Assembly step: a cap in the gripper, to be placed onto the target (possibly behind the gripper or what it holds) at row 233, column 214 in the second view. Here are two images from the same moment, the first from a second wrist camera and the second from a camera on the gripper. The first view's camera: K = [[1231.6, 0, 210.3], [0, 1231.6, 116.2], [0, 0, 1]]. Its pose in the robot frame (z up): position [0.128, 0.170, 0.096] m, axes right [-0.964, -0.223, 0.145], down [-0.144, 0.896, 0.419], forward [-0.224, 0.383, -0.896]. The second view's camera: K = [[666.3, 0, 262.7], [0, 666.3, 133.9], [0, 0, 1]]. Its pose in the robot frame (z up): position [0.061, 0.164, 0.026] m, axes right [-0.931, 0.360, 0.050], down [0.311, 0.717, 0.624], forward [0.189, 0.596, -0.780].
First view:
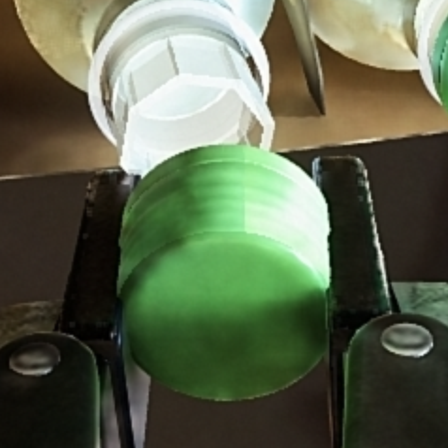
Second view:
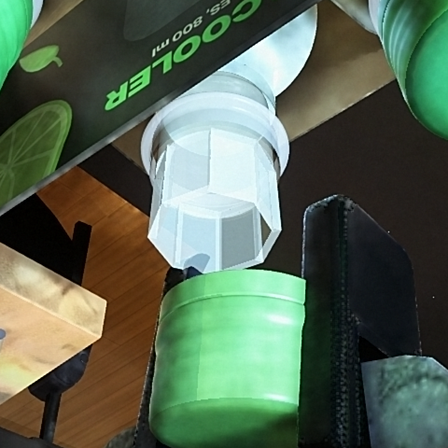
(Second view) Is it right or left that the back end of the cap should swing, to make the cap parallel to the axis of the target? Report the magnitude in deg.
right, 4 degrees

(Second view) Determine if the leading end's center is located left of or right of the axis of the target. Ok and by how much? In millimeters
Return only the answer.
right, 5.1 mm

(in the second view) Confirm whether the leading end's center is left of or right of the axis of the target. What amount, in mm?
right, 5.1 mm

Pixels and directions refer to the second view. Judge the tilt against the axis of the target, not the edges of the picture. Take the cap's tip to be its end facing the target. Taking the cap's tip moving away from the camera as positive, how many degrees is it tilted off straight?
-10°

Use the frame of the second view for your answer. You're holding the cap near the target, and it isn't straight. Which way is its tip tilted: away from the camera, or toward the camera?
toward

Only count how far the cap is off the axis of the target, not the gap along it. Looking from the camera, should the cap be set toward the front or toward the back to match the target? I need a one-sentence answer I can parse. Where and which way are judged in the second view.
It should be set toward the front.

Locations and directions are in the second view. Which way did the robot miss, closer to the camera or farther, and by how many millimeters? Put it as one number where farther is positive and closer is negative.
+4.0 mm
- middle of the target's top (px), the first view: (197, 143)
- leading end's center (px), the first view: (226, 231)
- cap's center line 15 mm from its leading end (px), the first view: (225, 310)
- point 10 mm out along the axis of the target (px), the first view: (208, 179)
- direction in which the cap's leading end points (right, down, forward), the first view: [0.02, -0.52, 0.86]
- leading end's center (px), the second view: (249, 313)
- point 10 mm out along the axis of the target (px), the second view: (213, 284)
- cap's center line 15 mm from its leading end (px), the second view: (245, 419)
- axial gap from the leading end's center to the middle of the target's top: 12.2 mm
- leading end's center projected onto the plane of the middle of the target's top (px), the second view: (247, 249)
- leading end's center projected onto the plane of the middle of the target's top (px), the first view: (212, 184)

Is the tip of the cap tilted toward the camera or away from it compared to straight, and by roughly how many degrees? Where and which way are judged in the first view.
Toward the camera, 4°

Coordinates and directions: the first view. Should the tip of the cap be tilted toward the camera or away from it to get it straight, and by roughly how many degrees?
Away from the camera, 4°
